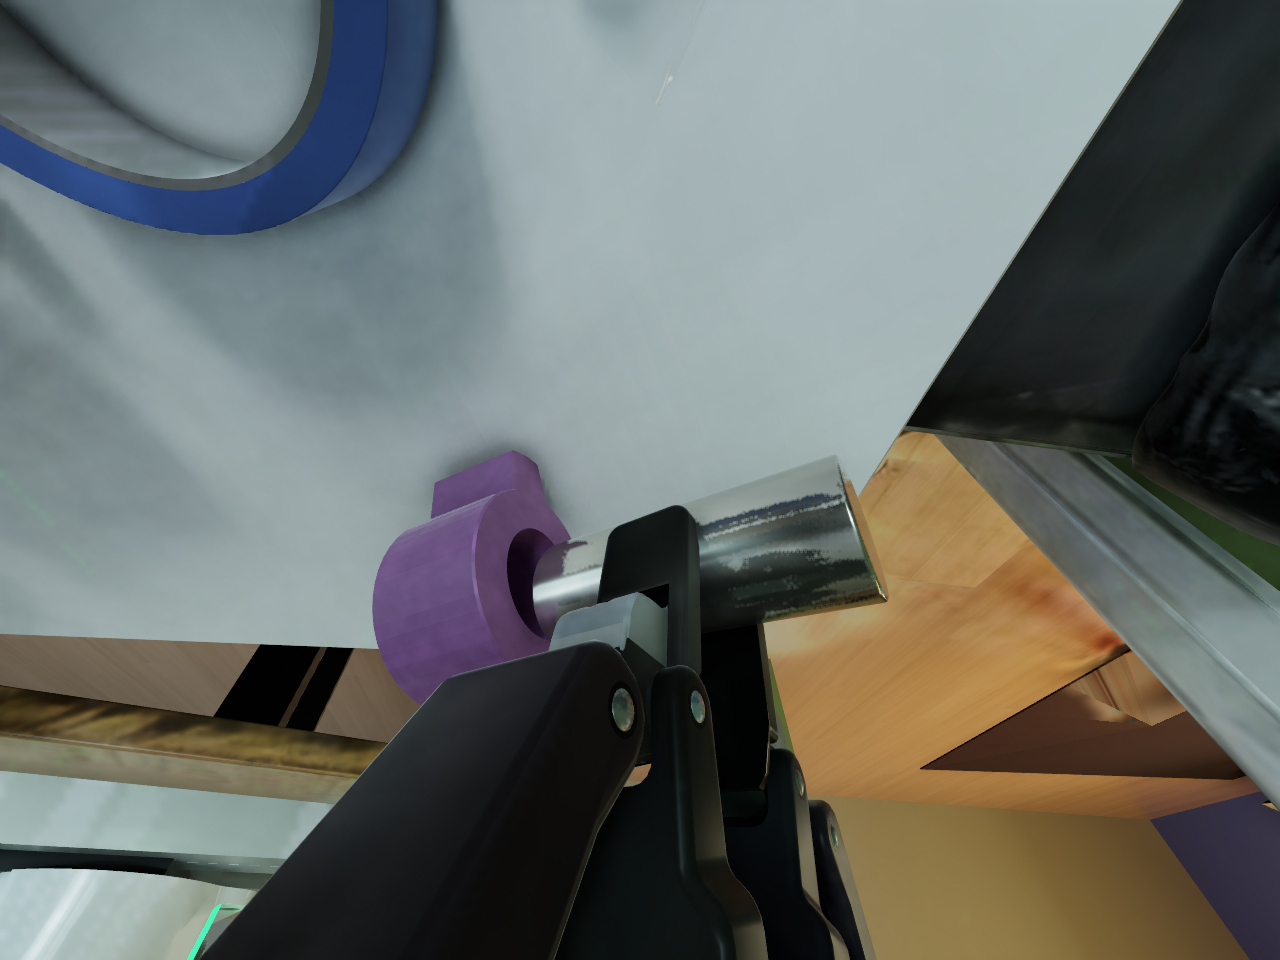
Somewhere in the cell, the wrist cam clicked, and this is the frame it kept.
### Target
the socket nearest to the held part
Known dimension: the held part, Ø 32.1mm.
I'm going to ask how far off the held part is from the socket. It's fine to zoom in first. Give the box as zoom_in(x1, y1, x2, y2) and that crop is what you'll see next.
zoom_in(410, 320, 1030, 940)
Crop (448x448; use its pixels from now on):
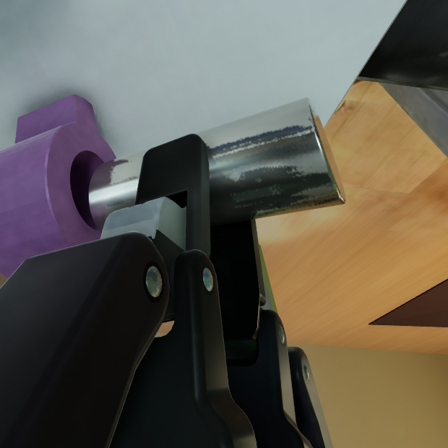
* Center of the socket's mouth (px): (95, 189)
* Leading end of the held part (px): (116, 200)
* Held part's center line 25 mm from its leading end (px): (166, 187)
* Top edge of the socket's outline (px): (85, 150)
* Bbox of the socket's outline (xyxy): [70, 150, 116, 231]
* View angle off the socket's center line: 59.2 degrees
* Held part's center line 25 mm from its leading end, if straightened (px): (171, 183)
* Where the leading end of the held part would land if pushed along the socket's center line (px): (98, 205)
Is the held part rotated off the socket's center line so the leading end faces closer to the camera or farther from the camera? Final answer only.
Farther
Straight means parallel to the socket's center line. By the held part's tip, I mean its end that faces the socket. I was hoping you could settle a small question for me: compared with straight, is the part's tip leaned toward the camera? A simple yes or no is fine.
No
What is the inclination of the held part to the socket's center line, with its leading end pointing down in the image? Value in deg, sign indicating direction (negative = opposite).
-2.0
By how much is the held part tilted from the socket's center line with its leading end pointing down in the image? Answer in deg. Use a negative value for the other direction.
-2.0
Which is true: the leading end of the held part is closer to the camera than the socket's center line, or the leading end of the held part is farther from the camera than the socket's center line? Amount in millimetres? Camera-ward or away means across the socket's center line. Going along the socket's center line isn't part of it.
1 mm closer
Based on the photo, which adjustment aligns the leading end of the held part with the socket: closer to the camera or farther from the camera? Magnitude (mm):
1 mm farther
